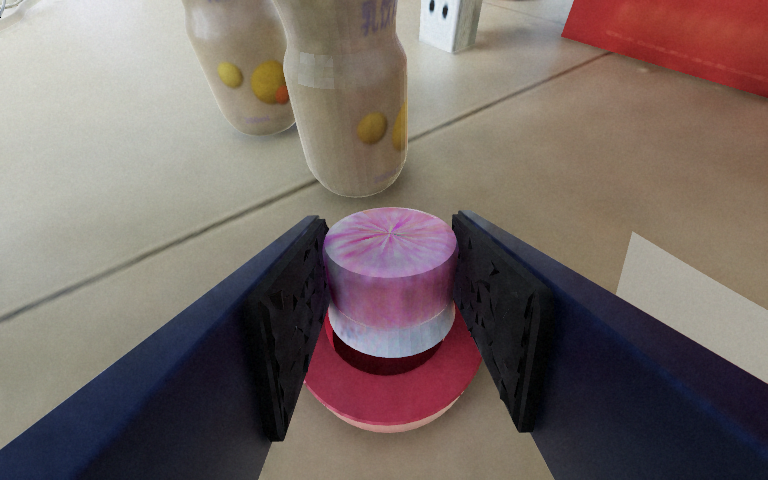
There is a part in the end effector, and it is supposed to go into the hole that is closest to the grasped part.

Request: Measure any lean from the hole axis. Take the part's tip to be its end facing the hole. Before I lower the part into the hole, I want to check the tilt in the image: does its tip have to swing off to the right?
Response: Yes
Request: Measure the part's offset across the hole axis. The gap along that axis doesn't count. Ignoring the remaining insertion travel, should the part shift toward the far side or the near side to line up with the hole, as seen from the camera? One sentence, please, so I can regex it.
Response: It should shift toward the far side.
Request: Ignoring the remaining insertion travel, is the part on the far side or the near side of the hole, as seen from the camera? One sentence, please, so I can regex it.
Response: It is on the near side.
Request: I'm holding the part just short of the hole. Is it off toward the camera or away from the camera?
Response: It's off toward the camera.
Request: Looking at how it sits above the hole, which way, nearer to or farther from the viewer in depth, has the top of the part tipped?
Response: Away from the viewer
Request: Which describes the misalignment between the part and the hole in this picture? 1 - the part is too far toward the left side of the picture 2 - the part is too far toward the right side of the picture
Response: 2
